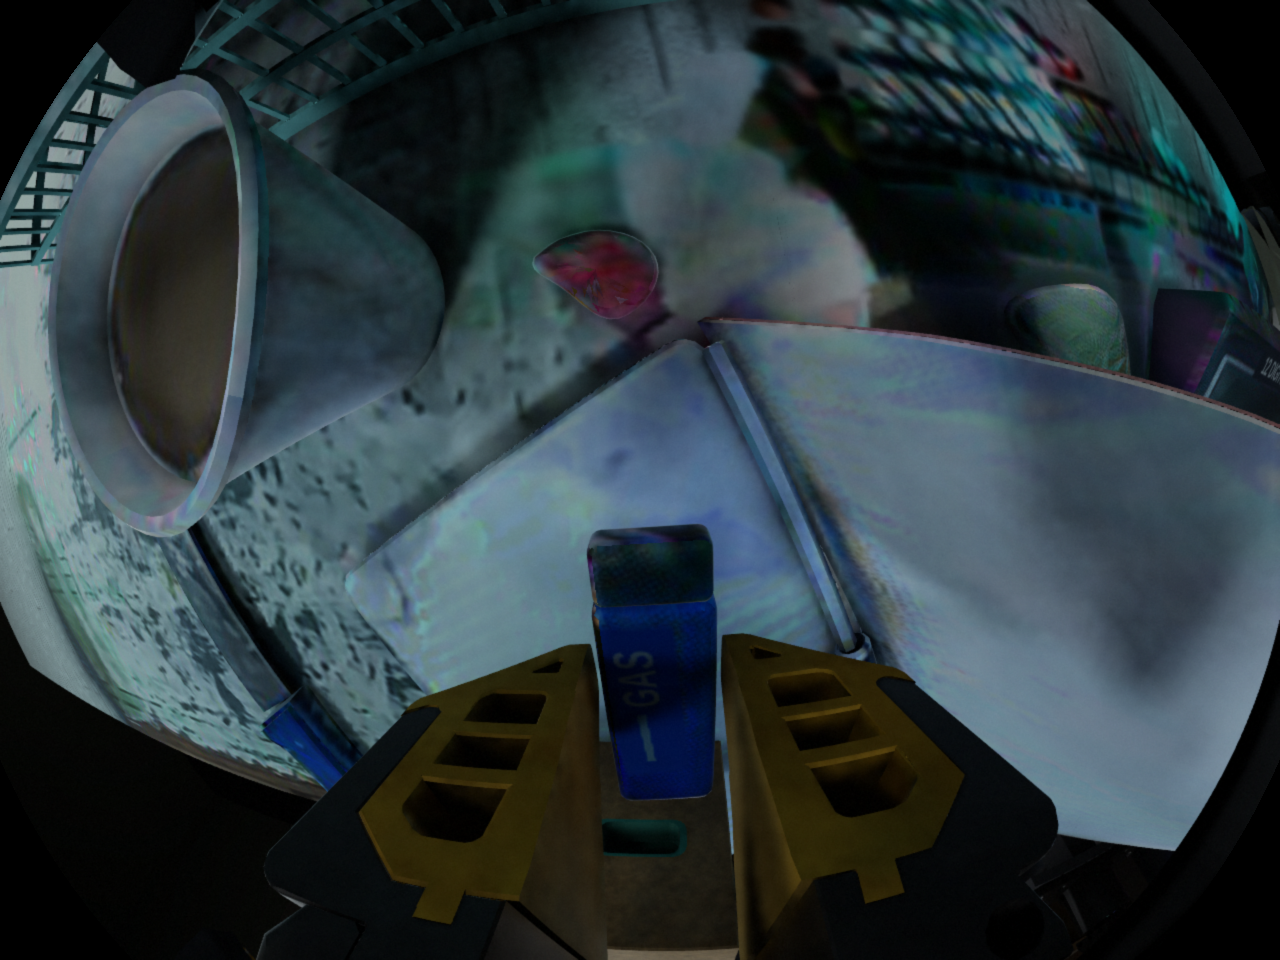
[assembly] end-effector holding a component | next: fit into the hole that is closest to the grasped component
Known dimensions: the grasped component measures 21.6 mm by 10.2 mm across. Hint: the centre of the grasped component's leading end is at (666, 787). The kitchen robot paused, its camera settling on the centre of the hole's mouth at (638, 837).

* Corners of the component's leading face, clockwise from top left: (623, 774), (708, 769), (711, 799), (621, 804)
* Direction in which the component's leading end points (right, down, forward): [0.07, 0.95, 0.29]
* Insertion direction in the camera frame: [0.05, 0.95, 0.30]
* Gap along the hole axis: 27.7 mm
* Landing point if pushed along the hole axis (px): (667, 841)
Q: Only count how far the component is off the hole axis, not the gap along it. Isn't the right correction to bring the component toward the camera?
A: No
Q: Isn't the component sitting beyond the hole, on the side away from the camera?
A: No
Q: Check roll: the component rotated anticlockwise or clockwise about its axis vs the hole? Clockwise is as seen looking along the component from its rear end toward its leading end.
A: Anticlockwise
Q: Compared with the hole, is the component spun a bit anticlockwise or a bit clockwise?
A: anticlockwise
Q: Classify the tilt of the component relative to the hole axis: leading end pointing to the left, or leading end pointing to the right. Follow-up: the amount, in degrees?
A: Right, 1°
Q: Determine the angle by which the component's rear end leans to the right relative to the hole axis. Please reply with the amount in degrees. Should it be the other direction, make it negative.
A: -1
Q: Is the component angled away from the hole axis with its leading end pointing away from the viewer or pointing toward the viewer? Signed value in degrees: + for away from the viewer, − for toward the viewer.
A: 0
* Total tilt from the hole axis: 1°
